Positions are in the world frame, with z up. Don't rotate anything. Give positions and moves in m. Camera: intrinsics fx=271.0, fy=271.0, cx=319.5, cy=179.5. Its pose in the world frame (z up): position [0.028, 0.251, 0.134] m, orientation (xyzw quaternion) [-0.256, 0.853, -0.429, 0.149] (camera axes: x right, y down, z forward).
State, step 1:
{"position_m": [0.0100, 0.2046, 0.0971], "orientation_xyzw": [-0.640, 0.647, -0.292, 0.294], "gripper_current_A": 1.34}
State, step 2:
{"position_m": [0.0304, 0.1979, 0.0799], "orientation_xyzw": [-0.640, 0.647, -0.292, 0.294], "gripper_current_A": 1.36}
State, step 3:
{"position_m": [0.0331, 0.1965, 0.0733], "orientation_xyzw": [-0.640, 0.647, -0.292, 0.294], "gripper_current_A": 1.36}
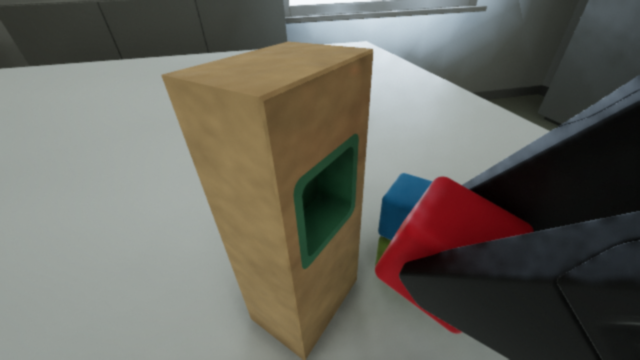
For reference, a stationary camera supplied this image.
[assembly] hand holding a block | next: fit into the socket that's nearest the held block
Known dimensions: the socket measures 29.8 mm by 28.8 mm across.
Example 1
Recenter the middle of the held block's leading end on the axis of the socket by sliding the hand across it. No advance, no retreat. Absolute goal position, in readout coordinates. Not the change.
[0.0331, 0.1959, 0.0699]
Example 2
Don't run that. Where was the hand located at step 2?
[0.0304, 0.1979, 0.0799]
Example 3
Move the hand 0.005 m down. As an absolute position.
[0.0331, 0.1965, 0.0683]
